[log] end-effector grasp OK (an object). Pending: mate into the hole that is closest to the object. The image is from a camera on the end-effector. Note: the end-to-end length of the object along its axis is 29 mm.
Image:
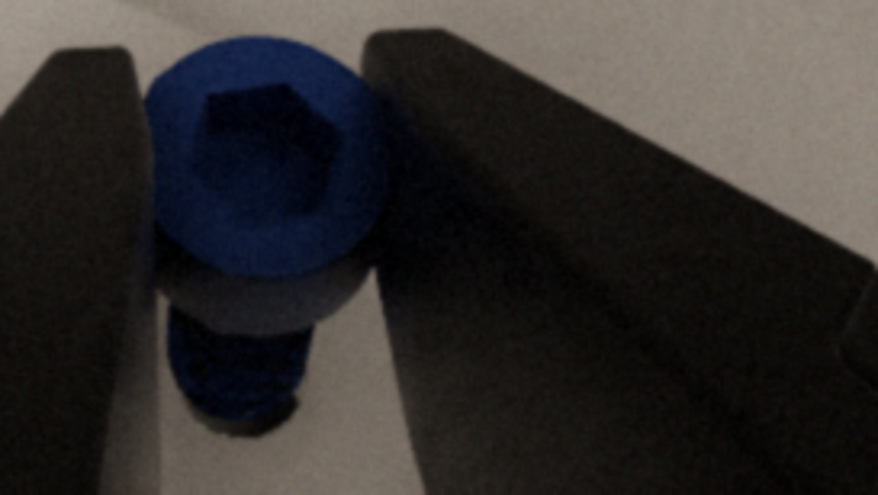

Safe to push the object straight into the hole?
No. Swing the object's tail end 3° to the left and 5° toward the bottom of the picture, pivoting on its bottom. Move the object 0.6 mm to the right and 4.3 mm toward the top of the picture. Then slide it straight in.
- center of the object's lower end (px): [235, 352]
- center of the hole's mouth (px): [241, 371]
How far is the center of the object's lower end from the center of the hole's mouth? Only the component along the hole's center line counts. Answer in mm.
Can't tell exactly when looking along the axis: about 11 to 27 mm. A side view would settle it.
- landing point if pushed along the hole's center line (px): [234, 434]
